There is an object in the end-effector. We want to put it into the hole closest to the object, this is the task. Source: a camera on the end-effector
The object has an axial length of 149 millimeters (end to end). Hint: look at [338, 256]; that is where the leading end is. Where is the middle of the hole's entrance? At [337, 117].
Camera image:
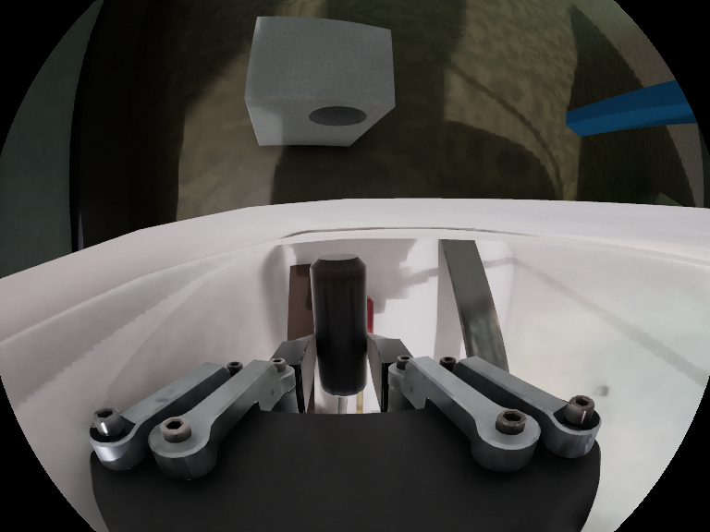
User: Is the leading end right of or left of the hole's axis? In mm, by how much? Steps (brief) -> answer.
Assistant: Leading end at [338, 256], hole at [337, 117]
Gap along the axis ≈ 68.9 mm
Pushed straight in, it lands at [338, 115]
Its miss has a component of 0.3 px right
Scale that way ≈ 2.07 px/mm
Offset = 0.3 / 2.07 = 0.1 mm
Answer: Right, 0.1 mm
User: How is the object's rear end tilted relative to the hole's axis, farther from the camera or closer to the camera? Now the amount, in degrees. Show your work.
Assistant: If it were straight, the object would be seen about 100° from end-on
It's seen about 99° from end-on
Its rear end leans 100 - 99 = 1° closer to the camera, so its leading end points farther from the camera
Answer: Closer, 1°
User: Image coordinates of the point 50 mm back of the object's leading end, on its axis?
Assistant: [340, 348]
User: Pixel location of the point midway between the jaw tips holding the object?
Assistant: [341, 339]
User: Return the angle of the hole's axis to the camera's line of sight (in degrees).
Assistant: 69°
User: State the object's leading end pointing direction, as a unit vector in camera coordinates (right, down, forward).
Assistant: [-0.01, -0.98, -0.20]
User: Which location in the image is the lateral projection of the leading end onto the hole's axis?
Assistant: [338, 255]
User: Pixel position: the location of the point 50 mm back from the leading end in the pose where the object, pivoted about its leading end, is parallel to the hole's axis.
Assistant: [340, 347]
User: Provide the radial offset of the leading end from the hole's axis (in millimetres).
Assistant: 1.7 mm
